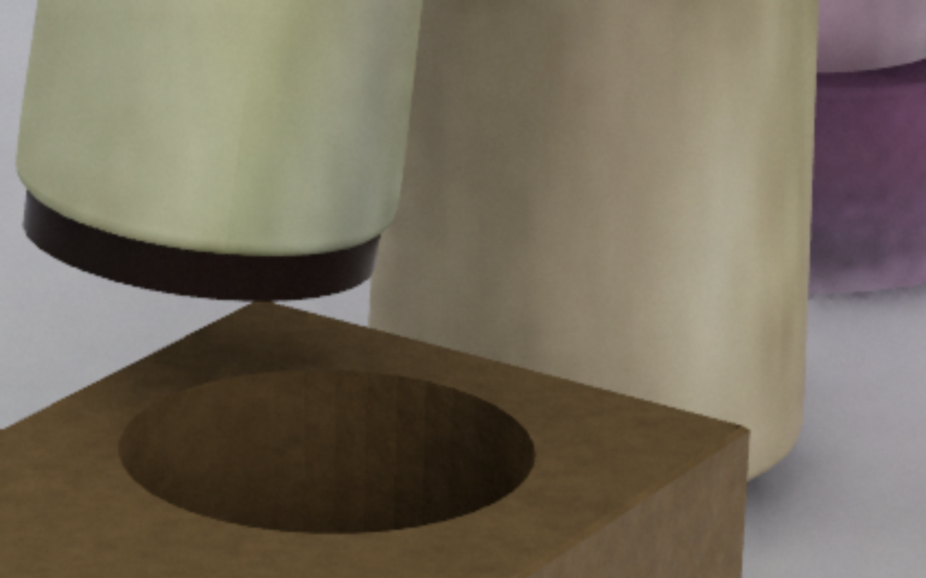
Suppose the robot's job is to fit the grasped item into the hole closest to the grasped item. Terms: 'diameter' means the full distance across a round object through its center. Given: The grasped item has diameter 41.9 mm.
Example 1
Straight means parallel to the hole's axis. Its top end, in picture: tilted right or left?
right
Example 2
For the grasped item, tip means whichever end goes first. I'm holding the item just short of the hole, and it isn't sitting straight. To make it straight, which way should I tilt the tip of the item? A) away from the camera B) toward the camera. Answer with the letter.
A
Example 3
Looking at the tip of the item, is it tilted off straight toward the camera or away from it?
Toward
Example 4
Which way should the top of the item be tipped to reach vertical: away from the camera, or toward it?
toward
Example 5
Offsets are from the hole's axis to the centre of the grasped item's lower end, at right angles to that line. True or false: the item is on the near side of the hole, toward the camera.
False
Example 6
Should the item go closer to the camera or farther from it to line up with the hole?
Closer
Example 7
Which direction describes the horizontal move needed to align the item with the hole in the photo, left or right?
Right
